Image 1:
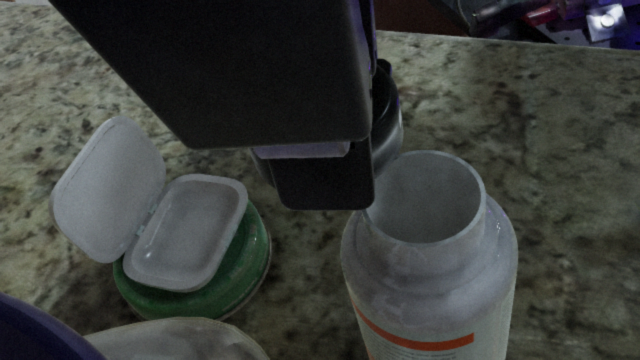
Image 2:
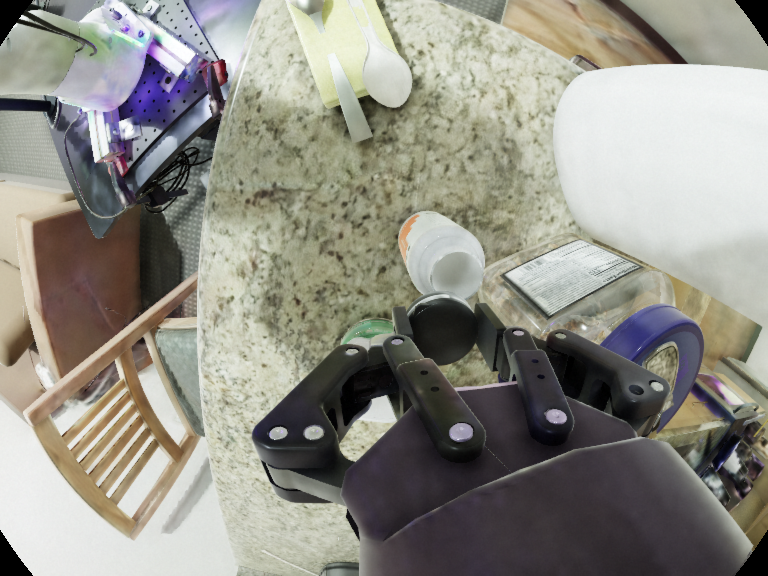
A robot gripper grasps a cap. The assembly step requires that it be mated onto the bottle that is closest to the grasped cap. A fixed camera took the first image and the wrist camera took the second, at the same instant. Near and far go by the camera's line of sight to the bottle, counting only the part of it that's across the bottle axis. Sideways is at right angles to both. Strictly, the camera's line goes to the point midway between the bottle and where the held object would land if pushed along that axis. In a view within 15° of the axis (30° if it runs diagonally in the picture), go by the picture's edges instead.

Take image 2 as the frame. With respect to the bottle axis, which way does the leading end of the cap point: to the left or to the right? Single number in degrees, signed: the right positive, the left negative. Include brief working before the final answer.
Leading end at (438, 323)
10 mm back along its center line: (441, 332)
If it were straight, that would be at (441, 331)
The difference has a component of 0.8 px to the left
At about 1.88 px/mm, that's 0.8 / 1.88 = 0.4 mm
Its tail end leans asin(0.4 / 10) = 2° that way, so its leading end points to the right
Answer: 2
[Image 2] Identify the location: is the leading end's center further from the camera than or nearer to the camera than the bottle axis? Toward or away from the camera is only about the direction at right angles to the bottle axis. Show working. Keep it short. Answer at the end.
Image 2: leading end at (438, 323), bottle at (457, 276)
Image 1: leading end at (327, 141), bottle at (421, 195)
Let g be the gap along the axis, d the offset away from image 2's camera, and s the offset to the right in image 2
s ≈ -22.5 mm
In image 2 it looks 13.7 mm out along the axis: 0.42 g + 0.9 d + 0.14 s = 13.7
In image 1 it looks 16.3 mm out along the axis: 0.62 g - 0.37 d - 0.69 s = 16.3
Solving: g = 9.7 mm, d = 14.2 mm
Answer: further
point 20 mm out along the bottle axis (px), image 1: (416, 141)
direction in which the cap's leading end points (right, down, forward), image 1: [0.20, 0.66, 0.72]
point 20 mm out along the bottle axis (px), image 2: (467, 289)
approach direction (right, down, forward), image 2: [-0.04, -0.36, 0.93]
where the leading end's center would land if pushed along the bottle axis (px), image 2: (434, 315)
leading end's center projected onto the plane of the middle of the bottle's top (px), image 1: (333, 165)
